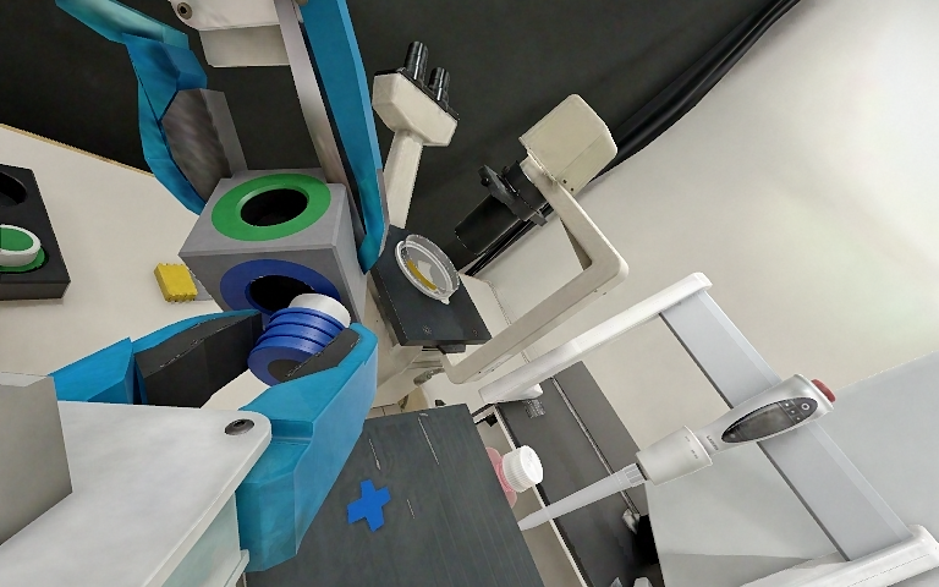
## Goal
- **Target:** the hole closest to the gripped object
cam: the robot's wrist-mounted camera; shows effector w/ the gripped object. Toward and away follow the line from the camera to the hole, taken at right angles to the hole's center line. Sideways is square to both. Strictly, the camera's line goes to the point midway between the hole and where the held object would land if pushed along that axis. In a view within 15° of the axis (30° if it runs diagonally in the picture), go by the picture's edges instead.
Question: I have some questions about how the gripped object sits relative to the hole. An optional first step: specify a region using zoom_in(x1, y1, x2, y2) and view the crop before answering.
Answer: zoom_in(230, 190, 490, 450)
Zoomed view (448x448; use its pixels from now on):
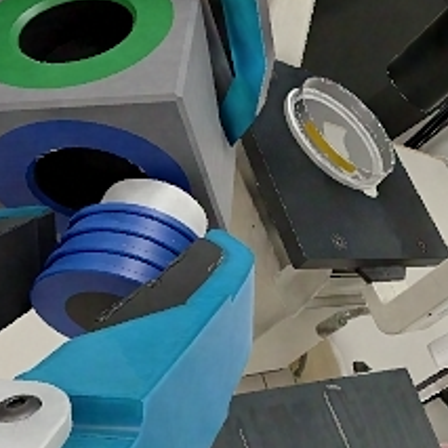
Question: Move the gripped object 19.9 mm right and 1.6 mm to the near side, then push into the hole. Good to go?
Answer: No. That move goes the wrong way. Tilt the gripped object's back end 11° right, pivoting on its leading end. Move the gripped object 19.9 mm left and 1.6 mm to the near side. Then slide it straight in.
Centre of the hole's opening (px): x=91, y=187
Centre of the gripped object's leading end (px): x=157, y=212
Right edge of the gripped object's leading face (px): x=206, y=227
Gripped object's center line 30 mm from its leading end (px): x=122, y=289
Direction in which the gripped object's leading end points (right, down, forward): [0.04, -0.70, 0.71]
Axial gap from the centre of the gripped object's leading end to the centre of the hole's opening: 4.1 mm
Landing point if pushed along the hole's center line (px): x=158, y=202
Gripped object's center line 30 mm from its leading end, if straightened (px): x=142, y=294
